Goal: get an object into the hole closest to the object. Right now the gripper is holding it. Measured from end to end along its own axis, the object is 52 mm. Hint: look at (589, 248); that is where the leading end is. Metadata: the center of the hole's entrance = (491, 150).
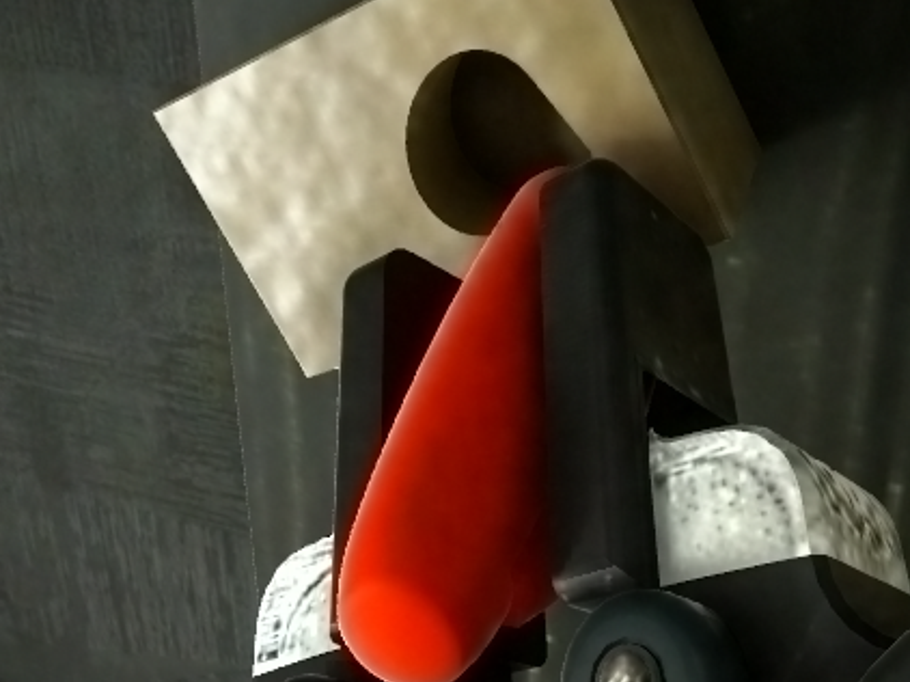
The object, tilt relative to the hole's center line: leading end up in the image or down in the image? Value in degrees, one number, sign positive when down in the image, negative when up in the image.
-9
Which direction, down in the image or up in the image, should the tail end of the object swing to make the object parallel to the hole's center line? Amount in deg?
9° up
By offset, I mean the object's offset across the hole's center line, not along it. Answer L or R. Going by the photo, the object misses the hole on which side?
R
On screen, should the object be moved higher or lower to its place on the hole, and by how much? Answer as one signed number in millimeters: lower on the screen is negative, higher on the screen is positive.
+8.1 mm
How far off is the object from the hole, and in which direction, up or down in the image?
8.1 mm down
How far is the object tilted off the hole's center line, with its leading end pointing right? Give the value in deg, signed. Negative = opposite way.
-1
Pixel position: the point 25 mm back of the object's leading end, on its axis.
(522, 401)
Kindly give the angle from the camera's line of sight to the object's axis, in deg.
38
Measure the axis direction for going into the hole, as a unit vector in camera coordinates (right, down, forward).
[0.32, -0.35, 0.88]
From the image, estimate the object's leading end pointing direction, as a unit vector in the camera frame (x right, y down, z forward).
[0.30, -0.49, 0.82]
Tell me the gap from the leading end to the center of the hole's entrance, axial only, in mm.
5.3
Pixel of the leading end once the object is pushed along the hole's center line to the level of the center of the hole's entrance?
(600, 228)
